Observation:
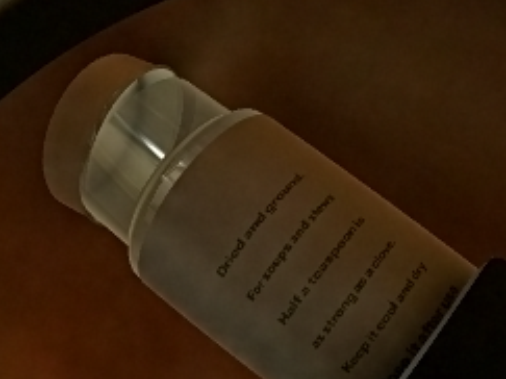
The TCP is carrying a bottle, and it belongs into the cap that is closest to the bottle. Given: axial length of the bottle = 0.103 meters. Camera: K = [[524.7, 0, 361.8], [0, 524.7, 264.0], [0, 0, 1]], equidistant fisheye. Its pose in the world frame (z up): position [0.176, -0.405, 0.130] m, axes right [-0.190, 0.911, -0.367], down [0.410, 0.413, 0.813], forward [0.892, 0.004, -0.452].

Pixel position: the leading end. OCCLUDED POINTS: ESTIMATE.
[141, 148]

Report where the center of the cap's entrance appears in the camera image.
[137, 147]

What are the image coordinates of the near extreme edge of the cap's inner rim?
[97, 130]

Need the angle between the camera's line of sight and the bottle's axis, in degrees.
62

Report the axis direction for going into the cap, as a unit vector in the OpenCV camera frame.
[-0.91, -0.41, 0.00]

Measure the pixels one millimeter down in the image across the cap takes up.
4.3

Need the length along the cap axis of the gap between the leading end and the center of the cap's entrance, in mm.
4.7

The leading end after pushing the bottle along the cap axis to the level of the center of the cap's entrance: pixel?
[124, 141]

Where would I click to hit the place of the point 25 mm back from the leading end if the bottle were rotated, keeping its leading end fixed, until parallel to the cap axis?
[238, 192]

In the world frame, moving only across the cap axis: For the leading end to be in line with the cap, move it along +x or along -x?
+x

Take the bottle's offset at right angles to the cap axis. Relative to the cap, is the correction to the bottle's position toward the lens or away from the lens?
Away from the lens

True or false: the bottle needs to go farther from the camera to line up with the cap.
True

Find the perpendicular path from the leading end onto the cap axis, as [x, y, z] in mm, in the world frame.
[6.1, 0.0, -3.1]

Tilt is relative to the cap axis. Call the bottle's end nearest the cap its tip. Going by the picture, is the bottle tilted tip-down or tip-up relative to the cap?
tip-up

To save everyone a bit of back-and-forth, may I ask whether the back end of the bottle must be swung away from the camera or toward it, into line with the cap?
Away

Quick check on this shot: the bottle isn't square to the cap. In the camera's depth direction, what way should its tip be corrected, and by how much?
Toward the camera, 2°

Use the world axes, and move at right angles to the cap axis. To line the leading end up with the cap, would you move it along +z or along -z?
-z

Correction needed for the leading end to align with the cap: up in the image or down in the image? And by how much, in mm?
0.2 mm down

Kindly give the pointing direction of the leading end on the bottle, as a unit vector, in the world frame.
[-0.07, -0.98, -0.20]
